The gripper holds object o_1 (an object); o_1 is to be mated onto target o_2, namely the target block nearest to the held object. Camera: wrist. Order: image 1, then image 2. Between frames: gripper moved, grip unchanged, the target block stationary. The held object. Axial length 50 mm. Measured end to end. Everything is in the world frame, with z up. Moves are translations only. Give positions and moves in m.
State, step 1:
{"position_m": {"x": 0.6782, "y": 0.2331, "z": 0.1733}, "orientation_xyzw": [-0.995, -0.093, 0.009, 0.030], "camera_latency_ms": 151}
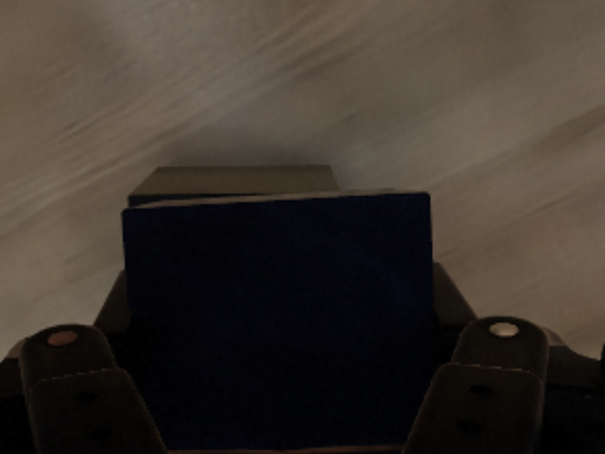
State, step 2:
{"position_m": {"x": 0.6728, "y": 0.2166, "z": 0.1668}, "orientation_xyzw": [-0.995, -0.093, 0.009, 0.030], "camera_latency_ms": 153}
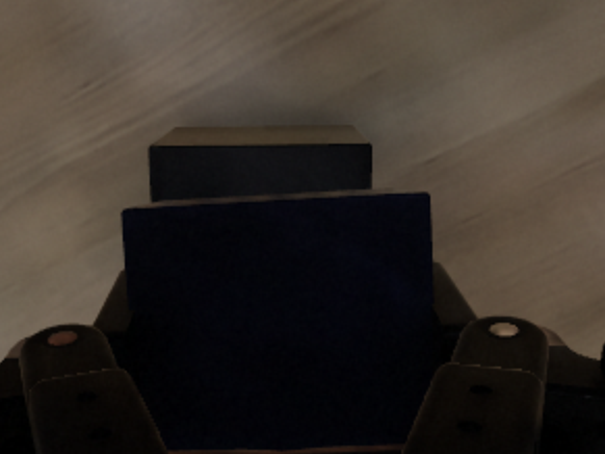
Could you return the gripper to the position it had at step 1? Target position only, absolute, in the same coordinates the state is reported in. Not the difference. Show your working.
Now at {"x": 0.6728, "y": 0.2166, "z": 0.1668}
Move by {"x": 0.0054, "y": 0.0165, "z": 0.0065}
x: 0.6728 + 0.0054 = 0.6782
y: 0.2166 + 0.0165 = 0.2331
z: 0.1668 + 0.0065 = 0.1733
Final answer: {"x": 0.6782, "y": 0.2331, "z": 0.1733}
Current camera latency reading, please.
153 ms
